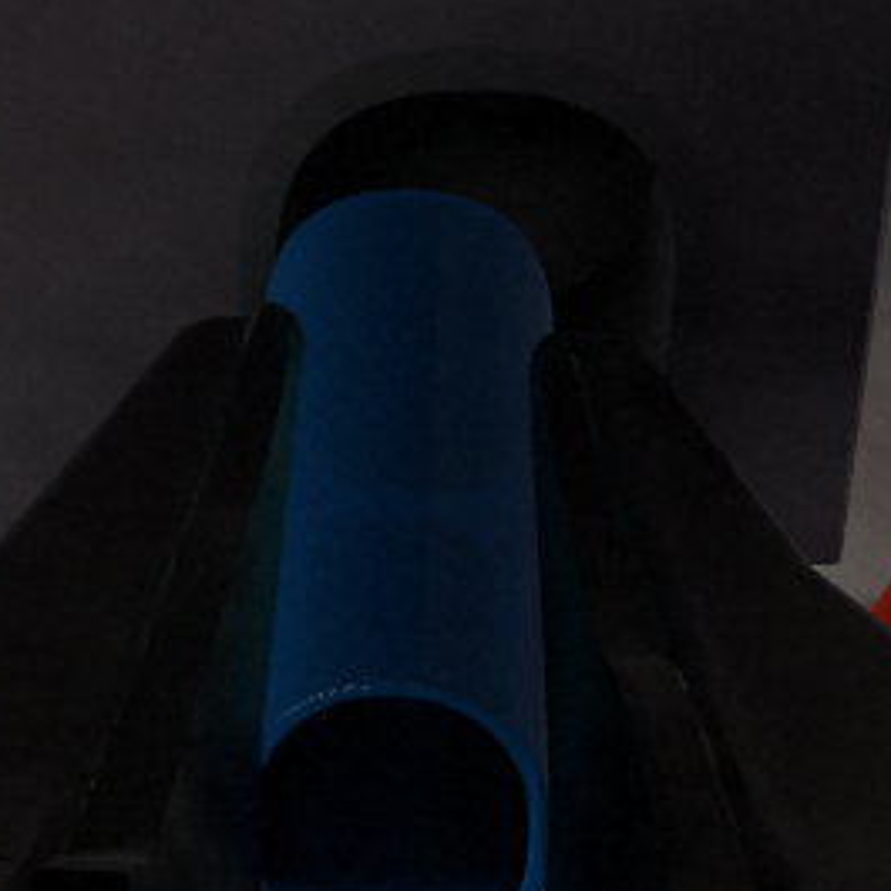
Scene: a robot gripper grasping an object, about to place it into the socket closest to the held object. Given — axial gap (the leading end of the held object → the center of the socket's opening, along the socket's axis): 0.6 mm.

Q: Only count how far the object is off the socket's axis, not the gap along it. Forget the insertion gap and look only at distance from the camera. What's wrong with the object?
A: Too far from the camera.
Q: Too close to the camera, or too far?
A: Too far.
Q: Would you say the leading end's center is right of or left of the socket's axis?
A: left
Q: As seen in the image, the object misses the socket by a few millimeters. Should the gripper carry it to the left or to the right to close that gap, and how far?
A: To the right, 3.6 mm
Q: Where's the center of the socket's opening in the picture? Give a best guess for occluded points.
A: (474, 304)
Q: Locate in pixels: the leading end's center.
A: (409, 357)
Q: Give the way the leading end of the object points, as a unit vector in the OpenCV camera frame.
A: [0.00, -0.64, 0.77]
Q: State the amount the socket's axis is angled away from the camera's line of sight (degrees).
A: 48
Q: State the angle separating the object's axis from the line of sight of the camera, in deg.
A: 49
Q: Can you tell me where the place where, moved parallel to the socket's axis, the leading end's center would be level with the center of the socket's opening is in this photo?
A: (409, 349)
